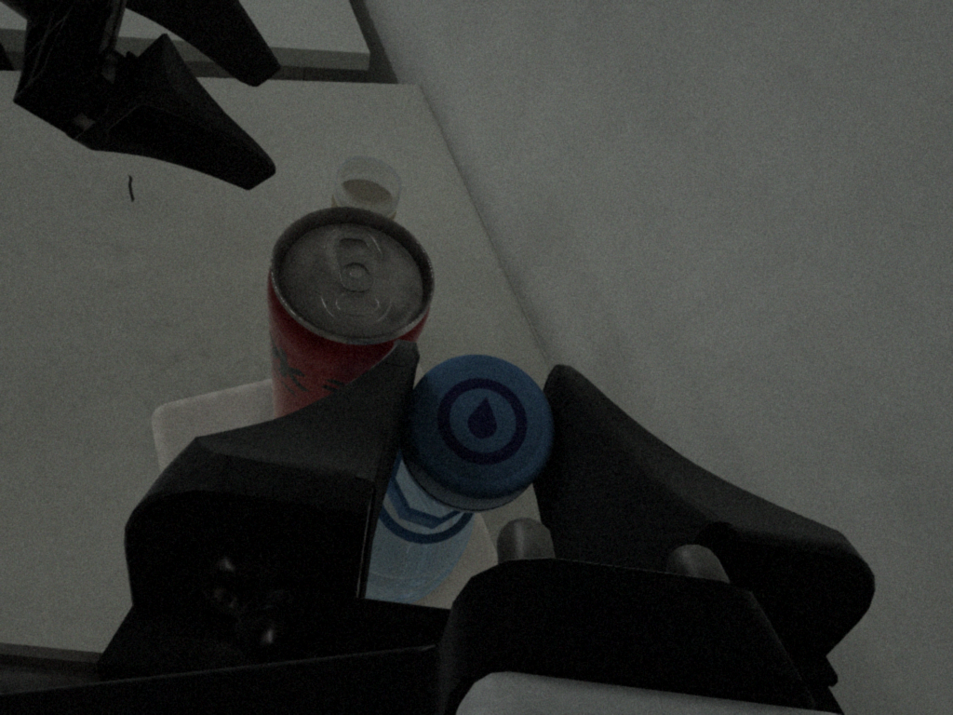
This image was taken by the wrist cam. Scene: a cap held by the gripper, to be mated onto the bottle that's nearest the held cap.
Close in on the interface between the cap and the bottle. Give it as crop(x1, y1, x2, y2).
crop(350, 310, 590, 550)
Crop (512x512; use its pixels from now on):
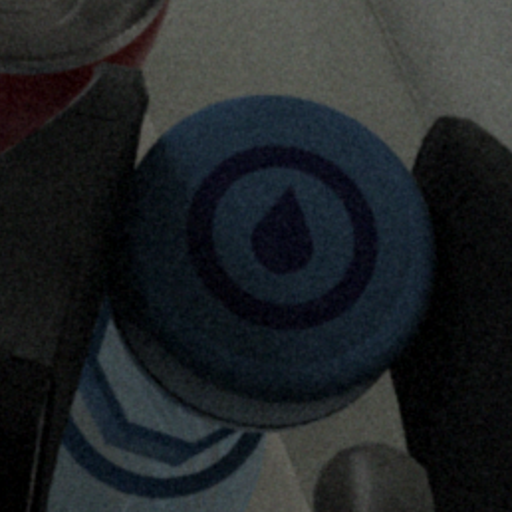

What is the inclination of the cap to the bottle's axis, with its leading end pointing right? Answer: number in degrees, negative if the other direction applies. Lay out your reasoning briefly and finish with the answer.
Leading end at [258, 278]
10 mm back along its center line: [276, 245]
If it were straight, that would be at [291, 247]
The difference has a component of 13.8 px left
At about 9.91 px/mm, that's 13.8 / 9.91 = 1.4 mm
Its rear end leans asin(1.4 / 10) = 8° that way, so its leading end points right
Answer: 8

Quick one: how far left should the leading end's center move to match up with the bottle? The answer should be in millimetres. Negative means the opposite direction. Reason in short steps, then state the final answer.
Leading end at [258, 278], bottle at [183, 352]
Gap along the axis ≈ 31.7 mm
Pushed straight on, it lands at [182, 349]
Its miss has a component of 1.7 px left
Scale that way ≈ 7.57 px/mm
Offset = 1.7 / 7.57 = 0.2 mm
Answer: -0.2

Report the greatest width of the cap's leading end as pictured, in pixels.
303 px

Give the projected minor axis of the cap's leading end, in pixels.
285 px

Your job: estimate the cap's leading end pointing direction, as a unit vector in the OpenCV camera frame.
[-0.18, 0.45, 0.87]

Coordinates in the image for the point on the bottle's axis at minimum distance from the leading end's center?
[260, 281]
